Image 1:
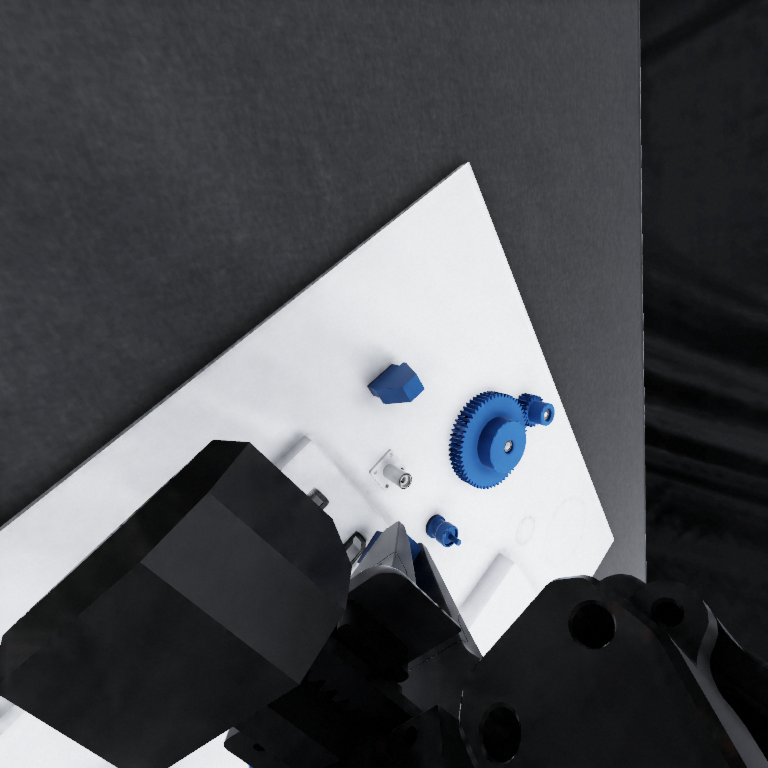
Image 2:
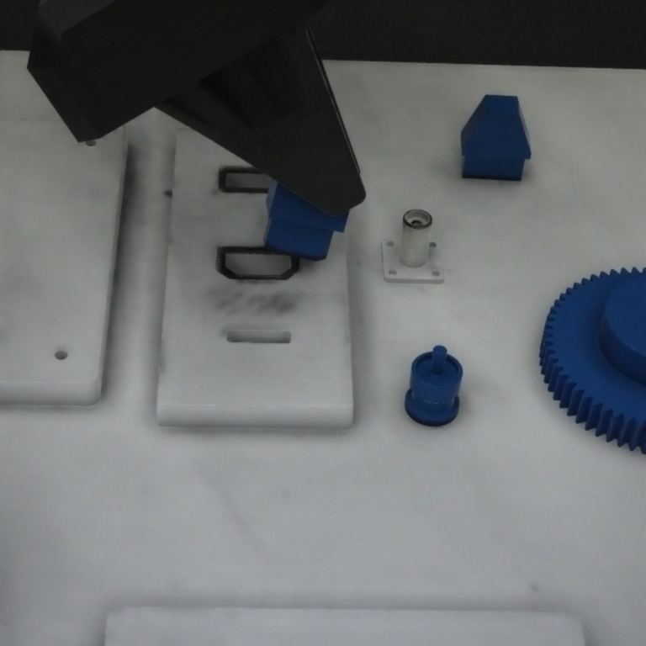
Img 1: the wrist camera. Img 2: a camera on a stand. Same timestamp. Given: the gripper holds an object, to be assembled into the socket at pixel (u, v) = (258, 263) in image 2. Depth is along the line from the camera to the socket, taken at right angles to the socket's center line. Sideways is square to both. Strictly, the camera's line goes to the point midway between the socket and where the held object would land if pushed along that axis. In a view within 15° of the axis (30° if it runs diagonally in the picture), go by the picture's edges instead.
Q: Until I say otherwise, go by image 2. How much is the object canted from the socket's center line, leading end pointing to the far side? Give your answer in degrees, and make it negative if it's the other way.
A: -19

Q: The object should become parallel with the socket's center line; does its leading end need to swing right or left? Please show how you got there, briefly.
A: Leading end at [294, 251]
10 mm back along its center line: [303, 218]
If it were straight, that would be at [296, 223]
The difference has a component of 7.4 px right
At about 3.68 px/mm, that's 7.4 / 3.68 = 2.0 mm
Its rear end leans asin(2.0 / 10) = 12° that way, so its leading end points left
Final answer: right

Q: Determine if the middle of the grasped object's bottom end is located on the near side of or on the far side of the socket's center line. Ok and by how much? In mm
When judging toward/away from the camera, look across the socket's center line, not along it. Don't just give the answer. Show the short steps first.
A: Image 2: leading end at [294, 251], socket at [258, 263]
Image 1: leading end at [372, 551], socket at [348, 555]
Let g be the gap along the axis, d the offset away from image 2's camera, and s the offset to the right in image 2
s ≈ 10.1 mm
In image 2 it looks 3.8 mm out along the axis: 0.74 g + 0.67 d - 0.01 s = 3.8
In image 1 it looks 7.2 mm out along the axis: 0.69 g - 0.72 d - 0.03 s = 7.2
Solving: g = 7.9 mm, d = -2.9 mm
Final answer: near side, 2.9 mm

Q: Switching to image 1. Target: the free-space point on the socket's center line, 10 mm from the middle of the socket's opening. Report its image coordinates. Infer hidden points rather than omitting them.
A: [357, 566]

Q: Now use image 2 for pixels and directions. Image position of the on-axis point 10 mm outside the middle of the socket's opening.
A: [258, 237]

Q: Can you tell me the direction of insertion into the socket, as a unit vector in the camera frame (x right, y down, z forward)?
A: [-0.05, 0.71, 0.70]

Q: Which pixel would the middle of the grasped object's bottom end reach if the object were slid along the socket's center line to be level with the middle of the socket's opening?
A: [293, 272]

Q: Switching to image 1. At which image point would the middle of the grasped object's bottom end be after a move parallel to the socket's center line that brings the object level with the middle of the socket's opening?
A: [364, 543]
